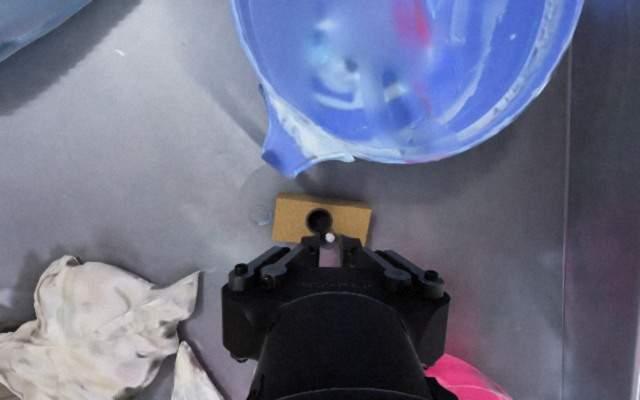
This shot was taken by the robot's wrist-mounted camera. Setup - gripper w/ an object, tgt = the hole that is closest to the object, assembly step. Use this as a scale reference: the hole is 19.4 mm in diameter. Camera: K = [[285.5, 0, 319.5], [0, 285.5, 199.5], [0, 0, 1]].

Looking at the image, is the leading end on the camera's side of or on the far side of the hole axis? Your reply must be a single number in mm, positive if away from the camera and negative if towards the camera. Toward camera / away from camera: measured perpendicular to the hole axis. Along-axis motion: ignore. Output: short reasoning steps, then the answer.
Leading end at (328, 238), hole at (319, 221)
Gap along the axis ≈ 12.3 mm
Pushed straight in, it lands at (327, 233)
Its miss has a component of 14.1 px away from the camera
Scale that way ≈ 1.1 px/mm
Offset = 14.1 / 1.1 = 12.8 mm
Final answer: 12.8
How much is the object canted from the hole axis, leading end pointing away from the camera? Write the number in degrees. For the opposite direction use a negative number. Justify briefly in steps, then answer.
Leading end at (328, 238)
30 mm back along its center line: (330, 237)
If it were straight, that would be at (333, 252)
The difference has a component of 14.4 px towards the camera
At about 1.29 px/mm, that's 14.4 / 1.29 = 11.2 mm
Its back end leans asin(11.2 / 30) = 22° that way, so its leading end points away from the camera
Final answer: 22
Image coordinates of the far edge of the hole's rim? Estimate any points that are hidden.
(322, 231)
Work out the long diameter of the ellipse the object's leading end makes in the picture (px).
22 px
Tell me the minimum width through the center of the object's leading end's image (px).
22 px
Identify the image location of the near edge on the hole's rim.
(315, 210)
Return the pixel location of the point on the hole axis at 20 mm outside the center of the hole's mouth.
(321, 228)
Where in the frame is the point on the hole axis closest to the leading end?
(320, 225)
